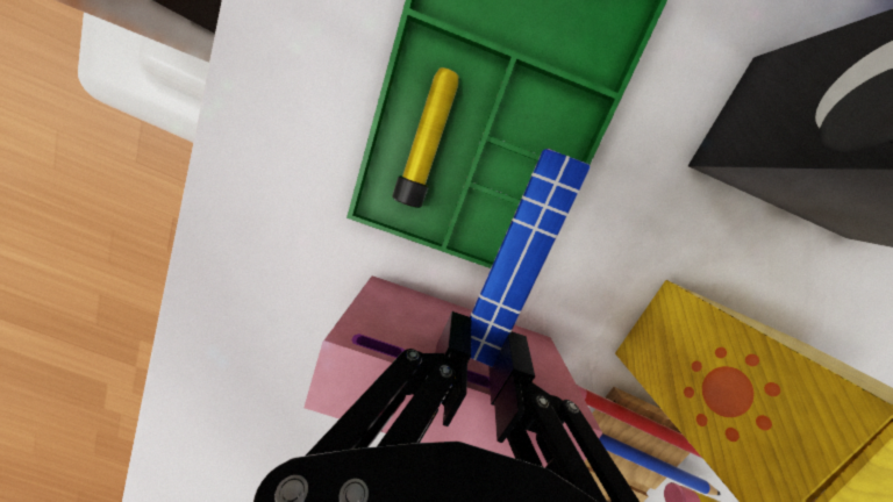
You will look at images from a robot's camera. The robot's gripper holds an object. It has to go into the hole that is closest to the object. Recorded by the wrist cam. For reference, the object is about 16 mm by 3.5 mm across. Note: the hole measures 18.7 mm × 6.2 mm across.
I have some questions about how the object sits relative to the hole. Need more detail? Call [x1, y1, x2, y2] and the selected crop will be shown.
[360, 240, 610, 490]
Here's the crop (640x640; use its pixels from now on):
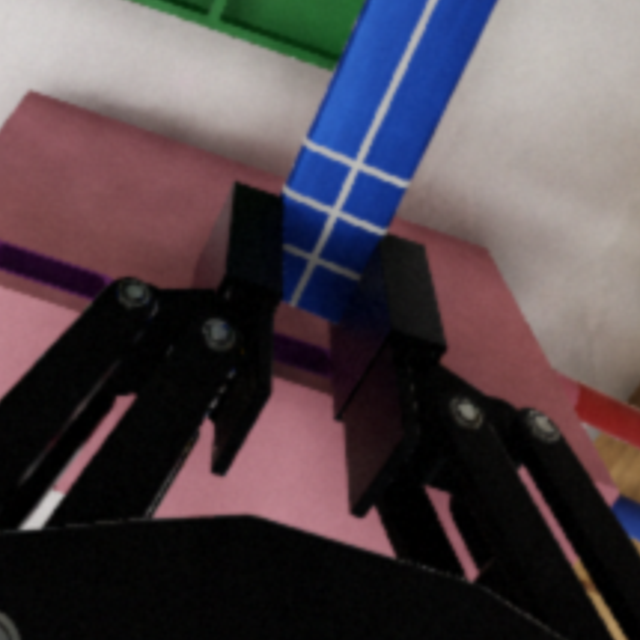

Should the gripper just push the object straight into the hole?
No. Turn the object 7.5° anticlockwise, as seen from its rear end. Move the object 4 mm further from the camera. Then guide it straight in.

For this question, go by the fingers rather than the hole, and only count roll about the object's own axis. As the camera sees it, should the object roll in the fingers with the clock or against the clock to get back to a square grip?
against the clock

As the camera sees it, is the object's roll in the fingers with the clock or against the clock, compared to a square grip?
with the clock

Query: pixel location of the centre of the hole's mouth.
(276, 346)

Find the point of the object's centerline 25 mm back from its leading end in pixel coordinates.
(356, 160)

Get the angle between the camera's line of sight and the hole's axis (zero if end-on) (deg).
56.0

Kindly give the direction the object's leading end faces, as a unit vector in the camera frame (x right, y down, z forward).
[-0.35, 0.90, 0.25]

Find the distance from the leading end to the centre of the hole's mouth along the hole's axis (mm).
11

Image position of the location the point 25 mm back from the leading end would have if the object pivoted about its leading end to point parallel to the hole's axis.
(355, 160)

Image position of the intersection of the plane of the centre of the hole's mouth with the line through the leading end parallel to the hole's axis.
(265, 359)
